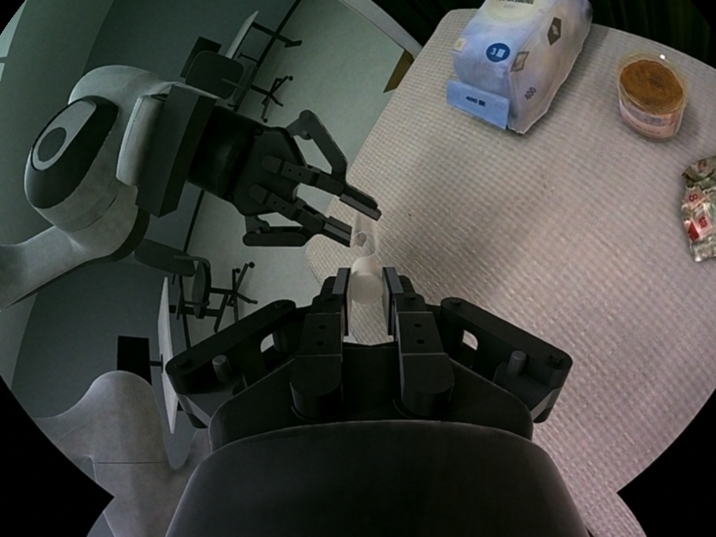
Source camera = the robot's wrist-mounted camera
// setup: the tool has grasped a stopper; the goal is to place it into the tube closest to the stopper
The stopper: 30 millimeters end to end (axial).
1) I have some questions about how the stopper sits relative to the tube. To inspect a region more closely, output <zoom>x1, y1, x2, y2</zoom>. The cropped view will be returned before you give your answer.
<zoom>320, 210, 430, 320</zoom>
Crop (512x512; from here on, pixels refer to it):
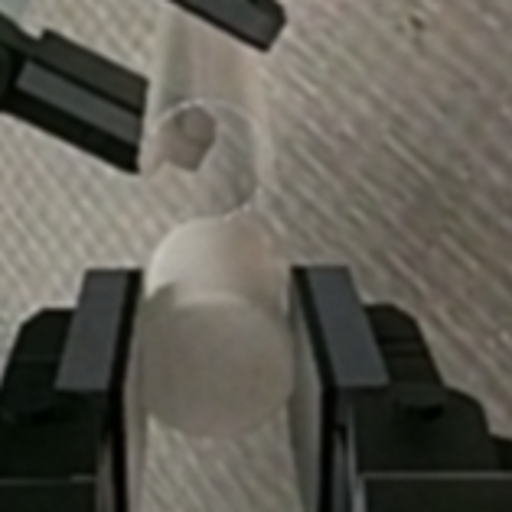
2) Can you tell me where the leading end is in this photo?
[211, 270]
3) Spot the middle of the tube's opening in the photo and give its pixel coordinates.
[206, 163]
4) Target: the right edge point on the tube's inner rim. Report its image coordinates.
[266, 162]
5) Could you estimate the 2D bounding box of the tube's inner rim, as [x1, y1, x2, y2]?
[147, 107, 265, 218]
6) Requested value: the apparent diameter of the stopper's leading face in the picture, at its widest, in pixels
121
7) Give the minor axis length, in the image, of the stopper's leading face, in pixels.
110
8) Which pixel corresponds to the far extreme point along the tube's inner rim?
[207, 218]
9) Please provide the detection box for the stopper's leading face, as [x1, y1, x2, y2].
[151, 214, 272, 324]
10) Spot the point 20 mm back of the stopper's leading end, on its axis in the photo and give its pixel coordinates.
[213, 334]
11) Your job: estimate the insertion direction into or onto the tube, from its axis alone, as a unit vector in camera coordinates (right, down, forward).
[0.02, -0.40, 0.92]
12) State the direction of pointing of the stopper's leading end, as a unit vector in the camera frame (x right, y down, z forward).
[0.01, -0.39, 0.92]
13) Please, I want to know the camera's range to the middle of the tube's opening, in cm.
20.5 cm
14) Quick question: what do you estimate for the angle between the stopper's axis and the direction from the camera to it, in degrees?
23
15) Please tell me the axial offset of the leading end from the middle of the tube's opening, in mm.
23.8
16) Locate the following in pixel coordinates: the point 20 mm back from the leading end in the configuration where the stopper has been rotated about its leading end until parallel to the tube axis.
[212, 335]
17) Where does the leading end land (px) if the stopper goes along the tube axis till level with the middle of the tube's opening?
[210, 208]
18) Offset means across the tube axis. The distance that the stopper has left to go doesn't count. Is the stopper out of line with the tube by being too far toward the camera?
No
